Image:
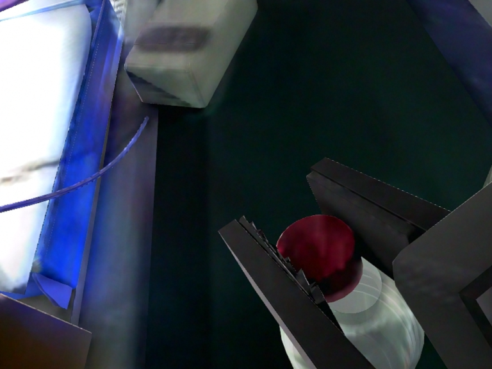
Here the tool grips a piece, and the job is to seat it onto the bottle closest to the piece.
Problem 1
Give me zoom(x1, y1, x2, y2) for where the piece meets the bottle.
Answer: zoom(250, 179, 440, 369)
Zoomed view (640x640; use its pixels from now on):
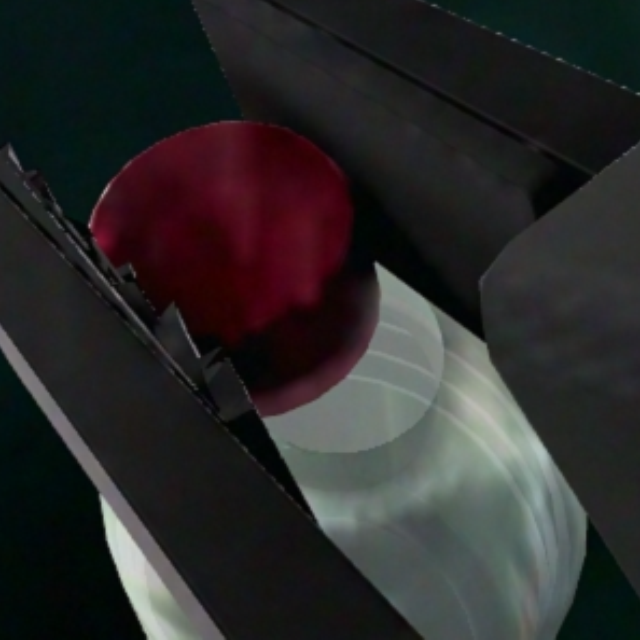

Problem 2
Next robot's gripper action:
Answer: Tilt the piece's back end 8 degrees right and 10 degrees toward the camera, pivoting on its lower end. Shift the piece 7.6 mm right. Then guide it straight on.

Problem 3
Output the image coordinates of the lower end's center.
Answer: [248, 307]

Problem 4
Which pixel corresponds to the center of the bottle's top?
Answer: [330, 345]

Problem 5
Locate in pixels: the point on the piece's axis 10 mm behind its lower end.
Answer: [225, 246]

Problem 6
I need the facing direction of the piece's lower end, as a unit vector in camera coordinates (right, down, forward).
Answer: [0.33, 0.70, 0.64]

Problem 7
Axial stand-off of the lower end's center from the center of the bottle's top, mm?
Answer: 9.8 mm

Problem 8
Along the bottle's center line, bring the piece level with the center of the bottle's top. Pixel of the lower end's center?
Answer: [254, 348]

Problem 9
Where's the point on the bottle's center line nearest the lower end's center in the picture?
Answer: [328, 304]
